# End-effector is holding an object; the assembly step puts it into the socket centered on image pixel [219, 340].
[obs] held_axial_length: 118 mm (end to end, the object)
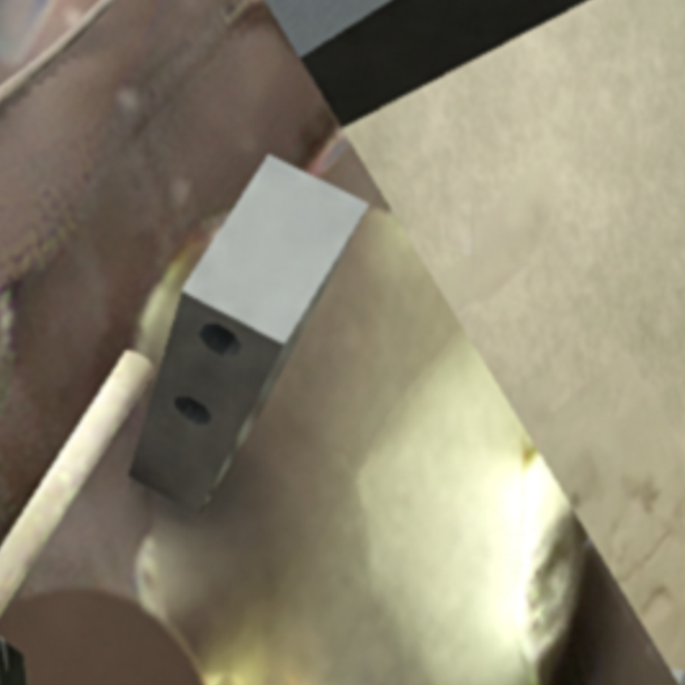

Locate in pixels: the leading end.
[140, 361]
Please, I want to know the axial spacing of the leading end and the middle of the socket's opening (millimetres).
14.0 mm
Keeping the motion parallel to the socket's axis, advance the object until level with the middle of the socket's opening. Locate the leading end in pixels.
[183, 294]
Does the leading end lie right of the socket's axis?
no
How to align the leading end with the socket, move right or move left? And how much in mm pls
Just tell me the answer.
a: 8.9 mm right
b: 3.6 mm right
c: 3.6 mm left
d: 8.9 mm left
a
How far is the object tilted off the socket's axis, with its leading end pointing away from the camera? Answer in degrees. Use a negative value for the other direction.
-10
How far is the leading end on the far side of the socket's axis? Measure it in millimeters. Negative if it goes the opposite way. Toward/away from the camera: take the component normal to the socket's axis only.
-5.4
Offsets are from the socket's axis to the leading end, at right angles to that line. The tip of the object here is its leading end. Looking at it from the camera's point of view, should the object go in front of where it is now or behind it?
behind
